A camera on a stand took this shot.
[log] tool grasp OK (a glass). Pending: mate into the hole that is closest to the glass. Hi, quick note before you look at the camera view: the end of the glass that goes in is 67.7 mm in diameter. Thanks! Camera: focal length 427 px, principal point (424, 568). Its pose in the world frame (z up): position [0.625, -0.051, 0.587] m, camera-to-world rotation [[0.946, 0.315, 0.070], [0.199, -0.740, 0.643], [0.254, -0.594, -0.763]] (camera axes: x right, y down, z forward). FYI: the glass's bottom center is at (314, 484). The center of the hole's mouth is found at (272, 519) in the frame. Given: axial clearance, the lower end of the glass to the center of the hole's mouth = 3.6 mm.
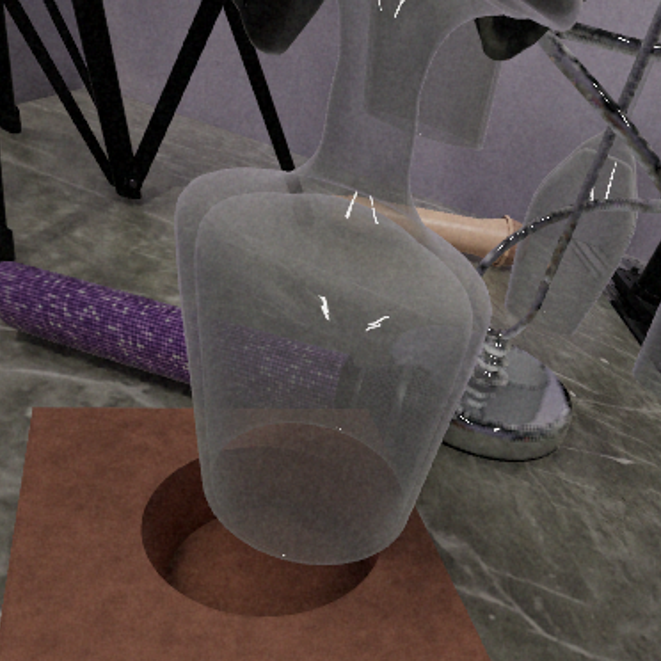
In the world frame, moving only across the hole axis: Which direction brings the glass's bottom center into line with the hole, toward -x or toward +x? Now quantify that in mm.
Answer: 7.0 mm -x
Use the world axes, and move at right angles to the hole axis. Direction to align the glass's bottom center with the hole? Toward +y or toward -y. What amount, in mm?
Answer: 17.3 mm -y
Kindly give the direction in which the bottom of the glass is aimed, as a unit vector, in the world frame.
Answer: [-0.06, 0.01, -1.00]
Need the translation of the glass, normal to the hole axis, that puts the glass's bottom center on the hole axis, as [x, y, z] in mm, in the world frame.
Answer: [-7.0, -17.3, 0.0]
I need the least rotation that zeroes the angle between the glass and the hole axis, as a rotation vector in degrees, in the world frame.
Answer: [0, -4, 0]
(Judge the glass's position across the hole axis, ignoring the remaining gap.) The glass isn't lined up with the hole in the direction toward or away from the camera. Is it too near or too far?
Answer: Too far
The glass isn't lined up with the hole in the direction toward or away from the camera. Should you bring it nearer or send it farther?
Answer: Nearer
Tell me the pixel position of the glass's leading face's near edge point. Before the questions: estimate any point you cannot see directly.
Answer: (314, 566)
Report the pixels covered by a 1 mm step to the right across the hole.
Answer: 3.3
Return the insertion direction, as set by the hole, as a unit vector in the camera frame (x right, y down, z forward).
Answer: [-0.25, 0.59, 0.76]
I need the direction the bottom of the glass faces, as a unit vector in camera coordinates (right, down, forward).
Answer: [-0.31, 0.57, 0.76]
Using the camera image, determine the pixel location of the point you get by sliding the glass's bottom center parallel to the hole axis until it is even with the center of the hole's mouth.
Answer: (313, 492)
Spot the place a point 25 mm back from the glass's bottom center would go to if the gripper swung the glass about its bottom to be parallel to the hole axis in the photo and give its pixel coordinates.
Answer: (319, 422)
